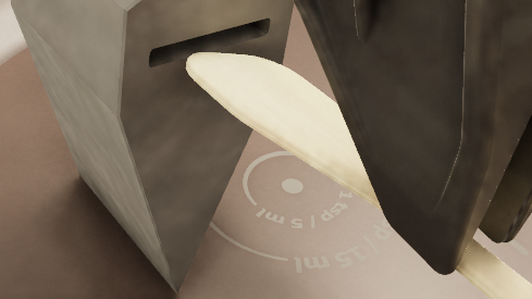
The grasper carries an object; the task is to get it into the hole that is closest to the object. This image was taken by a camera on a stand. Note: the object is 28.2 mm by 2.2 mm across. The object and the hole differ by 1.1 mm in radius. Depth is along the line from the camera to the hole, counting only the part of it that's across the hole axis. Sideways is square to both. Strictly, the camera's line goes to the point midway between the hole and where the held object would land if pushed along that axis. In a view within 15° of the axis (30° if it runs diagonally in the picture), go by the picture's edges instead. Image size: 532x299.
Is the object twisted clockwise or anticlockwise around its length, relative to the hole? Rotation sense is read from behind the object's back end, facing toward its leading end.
Clockwise

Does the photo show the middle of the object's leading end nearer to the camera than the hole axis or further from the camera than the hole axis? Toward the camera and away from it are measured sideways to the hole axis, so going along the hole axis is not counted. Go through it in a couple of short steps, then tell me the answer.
Leading end at (224, 57), hole at (211, 41)
Gap along the axis ≈ 3.6 mm
Pushed straight in, it lands at (213, 48)
Its miss has a component of 5.8 px further from the camera
Scale that way ≈ 3.21 px/mm
Offset = 5.8 / 3.21 = 1.8 mm
Answer: Further

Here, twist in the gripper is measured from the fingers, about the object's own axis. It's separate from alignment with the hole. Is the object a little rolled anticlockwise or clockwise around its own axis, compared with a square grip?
Clockwise

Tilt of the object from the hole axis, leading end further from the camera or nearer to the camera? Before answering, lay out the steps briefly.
If it were straight, the object would be seen about 50° from end-on
It's seen about 47° from end-on
Its back end leans 50 - 47 = 3° nearer to the camera, so its leading end points further from the camera
Answer: Further

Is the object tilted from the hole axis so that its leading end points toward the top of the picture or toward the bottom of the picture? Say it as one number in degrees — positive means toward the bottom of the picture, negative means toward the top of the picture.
0

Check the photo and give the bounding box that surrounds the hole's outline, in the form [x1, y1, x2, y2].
[148, 17, 271, 68]

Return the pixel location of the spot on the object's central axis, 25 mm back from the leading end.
(302, 121)

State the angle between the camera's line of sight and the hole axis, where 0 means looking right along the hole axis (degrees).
49

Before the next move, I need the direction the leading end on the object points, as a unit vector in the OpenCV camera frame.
[-0.48, -0.47, 0.74]

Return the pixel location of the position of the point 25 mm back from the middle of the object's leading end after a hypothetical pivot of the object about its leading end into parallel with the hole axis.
(305, 123)
